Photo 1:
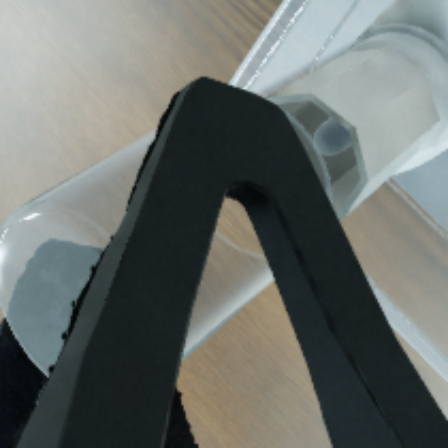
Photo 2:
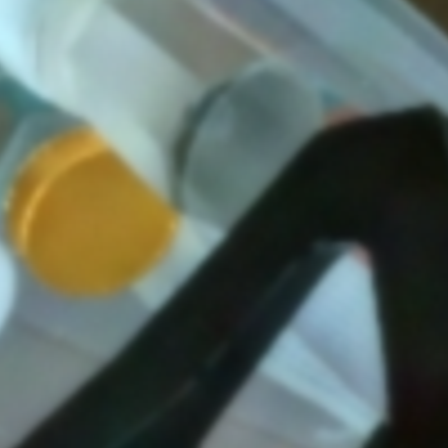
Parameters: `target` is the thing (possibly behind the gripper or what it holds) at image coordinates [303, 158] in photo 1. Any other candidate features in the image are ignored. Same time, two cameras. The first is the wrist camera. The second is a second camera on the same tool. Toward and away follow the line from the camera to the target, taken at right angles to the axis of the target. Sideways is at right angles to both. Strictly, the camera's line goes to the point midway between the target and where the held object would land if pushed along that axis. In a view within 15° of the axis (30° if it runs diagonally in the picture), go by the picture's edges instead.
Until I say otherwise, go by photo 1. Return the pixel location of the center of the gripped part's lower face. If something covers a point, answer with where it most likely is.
[250, 177]

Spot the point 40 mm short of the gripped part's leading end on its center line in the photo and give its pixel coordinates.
[97, 286]

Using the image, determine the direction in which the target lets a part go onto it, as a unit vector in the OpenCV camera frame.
[0.60, -0.28, 0.75]

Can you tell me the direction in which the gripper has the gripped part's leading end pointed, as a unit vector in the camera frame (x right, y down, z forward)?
[0.58, -0.29, 0.76]

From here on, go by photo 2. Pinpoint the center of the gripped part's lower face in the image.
[296, 159]

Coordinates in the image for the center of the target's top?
[247, 147]

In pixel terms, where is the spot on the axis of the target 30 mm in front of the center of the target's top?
[372, 251]

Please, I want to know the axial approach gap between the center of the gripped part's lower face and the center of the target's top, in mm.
12.0 mm

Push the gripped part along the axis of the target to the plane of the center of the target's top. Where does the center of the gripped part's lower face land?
[249, 121]

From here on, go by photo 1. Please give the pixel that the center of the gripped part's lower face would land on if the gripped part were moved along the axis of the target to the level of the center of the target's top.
[285, 154]

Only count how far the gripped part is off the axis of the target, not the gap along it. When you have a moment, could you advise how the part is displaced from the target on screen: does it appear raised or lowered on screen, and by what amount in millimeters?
Raised, 2.4 mm

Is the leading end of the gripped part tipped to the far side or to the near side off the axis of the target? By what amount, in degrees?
0 degrees

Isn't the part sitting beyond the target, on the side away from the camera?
Yes

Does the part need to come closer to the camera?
Yes.
